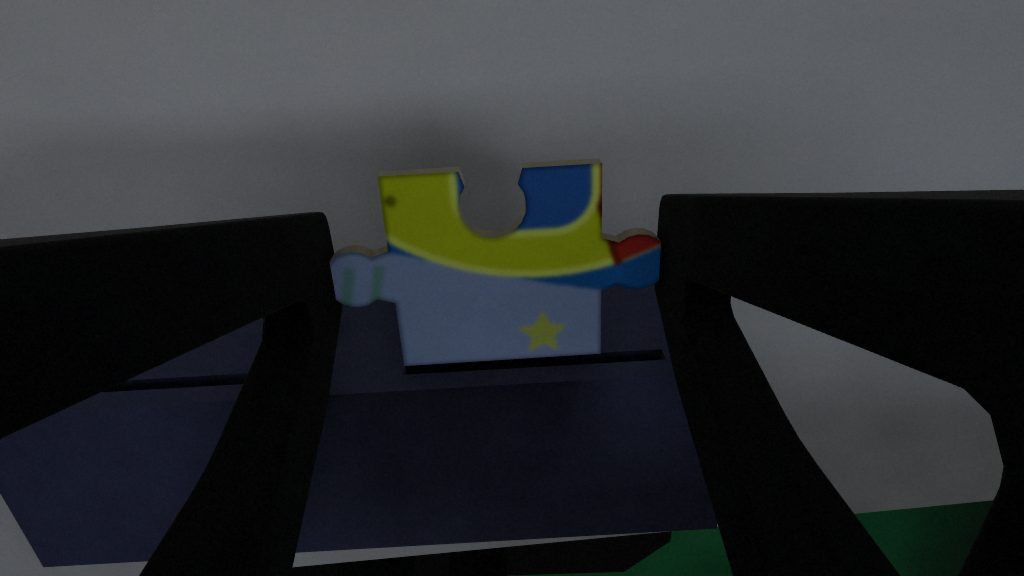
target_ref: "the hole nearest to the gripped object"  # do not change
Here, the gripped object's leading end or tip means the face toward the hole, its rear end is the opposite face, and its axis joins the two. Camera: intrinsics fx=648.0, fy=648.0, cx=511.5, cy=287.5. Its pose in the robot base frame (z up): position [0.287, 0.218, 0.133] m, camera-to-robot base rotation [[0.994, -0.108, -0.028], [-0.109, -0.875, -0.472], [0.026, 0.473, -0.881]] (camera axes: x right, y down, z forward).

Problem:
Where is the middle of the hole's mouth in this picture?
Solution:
[533, 361]

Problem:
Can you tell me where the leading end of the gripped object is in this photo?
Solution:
[502, 355]

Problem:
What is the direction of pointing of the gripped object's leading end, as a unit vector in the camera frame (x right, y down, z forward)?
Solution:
[0.05, 0.91, 0.42]

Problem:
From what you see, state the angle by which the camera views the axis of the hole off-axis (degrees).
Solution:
55.2 degrees

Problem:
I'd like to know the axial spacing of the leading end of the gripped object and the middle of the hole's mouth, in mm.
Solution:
15 mm

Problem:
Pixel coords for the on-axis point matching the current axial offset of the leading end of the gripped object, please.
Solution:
[530, 292]

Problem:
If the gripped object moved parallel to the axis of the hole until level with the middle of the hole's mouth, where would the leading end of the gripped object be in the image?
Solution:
[507, 431]

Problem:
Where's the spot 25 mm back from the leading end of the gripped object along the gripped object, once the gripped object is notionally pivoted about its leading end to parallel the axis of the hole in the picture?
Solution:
[491, 196]

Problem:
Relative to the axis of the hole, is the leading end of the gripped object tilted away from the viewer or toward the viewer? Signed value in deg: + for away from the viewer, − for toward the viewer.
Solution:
-3.3

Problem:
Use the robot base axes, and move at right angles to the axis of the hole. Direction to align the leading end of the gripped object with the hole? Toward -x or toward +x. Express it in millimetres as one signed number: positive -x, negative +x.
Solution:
-5

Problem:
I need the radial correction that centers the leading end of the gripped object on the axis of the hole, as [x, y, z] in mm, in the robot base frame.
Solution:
[5.2, -0.3, -19.0]

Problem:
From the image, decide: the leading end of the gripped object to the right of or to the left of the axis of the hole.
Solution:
left

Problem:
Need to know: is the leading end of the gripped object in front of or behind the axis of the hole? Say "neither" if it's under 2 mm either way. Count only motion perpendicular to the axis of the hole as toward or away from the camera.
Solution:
in front

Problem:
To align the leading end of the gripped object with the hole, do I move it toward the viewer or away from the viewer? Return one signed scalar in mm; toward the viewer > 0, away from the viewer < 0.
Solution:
-19

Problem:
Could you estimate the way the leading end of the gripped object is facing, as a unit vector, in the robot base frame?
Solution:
[-0.06, -1.00, 0.06]

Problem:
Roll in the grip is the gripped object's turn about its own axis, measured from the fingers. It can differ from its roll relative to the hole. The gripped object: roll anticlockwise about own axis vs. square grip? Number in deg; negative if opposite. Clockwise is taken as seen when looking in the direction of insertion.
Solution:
0.8
